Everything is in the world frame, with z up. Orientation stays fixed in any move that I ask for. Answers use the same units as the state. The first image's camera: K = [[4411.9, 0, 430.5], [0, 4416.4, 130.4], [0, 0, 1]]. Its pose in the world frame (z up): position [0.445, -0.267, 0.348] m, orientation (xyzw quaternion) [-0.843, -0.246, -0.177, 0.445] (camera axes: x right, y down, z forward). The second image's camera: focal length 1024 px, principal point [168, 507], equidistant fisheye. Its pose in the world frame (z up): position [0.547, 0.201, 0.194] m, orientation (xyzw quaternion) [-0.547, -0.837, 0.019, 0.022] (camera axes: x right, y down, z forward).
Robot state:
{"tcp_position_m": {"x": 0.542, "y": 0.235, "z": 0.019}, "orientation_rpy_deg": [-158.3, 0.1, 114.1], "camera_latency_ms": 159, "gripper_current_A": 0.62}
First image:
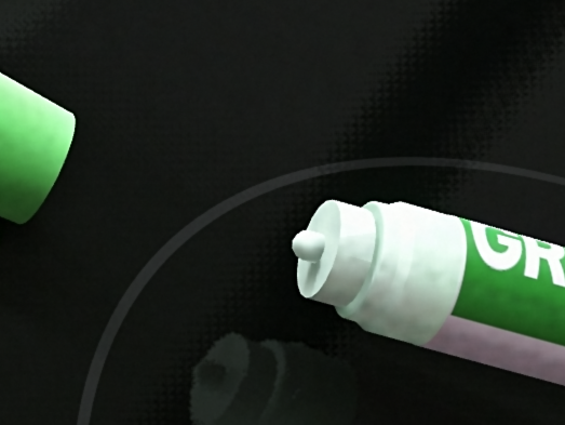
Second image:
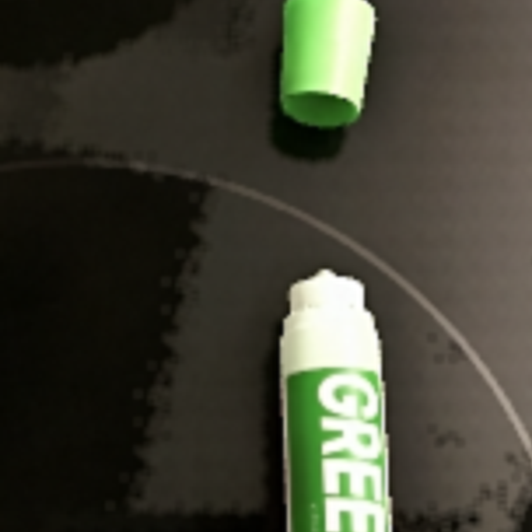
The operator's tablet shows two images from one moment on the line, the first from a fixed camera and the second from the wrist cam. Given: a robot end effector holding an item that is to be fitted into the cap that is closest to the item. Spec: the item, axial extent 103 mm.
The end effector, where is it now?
{"x": 0.542, "y": 0.235, "z": 0.019}
